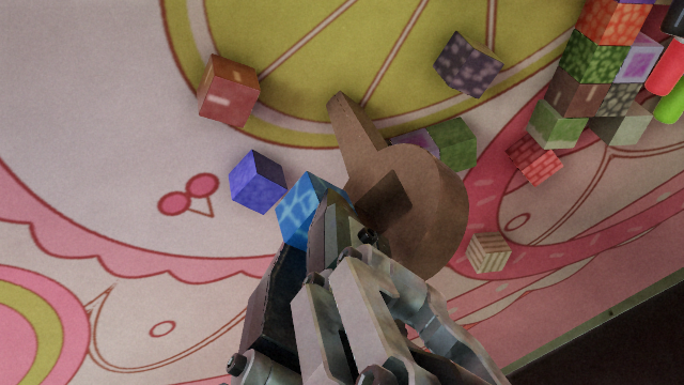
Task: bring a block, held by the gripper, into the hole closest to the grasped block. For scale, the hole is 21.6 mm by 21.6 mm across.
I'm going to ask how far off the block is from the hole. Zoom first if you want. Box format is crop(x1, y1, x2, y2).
crop(240, 120, 460, 340)
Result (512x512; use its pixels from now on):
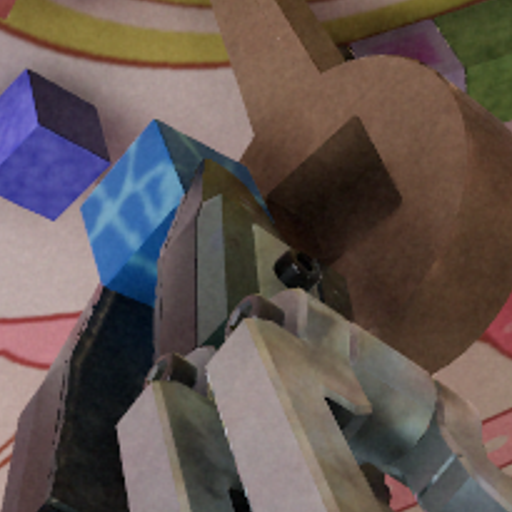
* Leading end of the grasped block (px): (227, 247)
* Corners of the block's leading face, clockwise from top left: (249, 165), (287, 244), (204, 333), (174, 251)
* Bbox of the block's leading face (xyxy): [174, 165, 287, 333]
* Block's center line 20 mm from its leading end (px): (127, 200)
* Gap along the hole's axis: 0.008 m
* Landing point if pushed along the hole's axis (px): (262, 266)
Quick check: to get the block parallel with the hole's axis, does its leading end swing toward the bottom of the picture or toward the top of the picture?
Down
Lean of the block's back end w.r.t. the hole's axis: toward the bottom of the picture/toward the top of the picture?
Down
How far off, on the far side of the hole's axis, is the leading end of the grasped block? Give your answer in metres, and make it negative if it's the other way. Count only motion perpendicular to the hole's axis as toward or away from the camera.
0.006
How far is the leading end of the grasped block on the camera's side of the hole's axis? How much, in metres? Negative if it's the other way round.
-0.006
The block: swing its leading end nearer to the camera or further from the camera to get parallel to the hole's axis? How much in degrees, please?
Further, 3°
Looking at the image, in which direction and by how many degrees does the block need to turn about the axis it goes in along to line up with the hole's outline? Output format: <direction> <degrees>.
clockwise 4
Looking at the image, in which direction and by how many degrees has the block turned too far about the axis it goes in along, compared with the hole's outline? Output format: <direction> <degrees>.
counterclockwise 4
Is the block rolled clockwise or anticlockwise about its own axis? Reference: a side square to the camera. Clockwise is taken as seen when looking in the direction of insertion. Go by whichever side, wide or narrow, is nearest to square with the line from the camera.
Clockwise
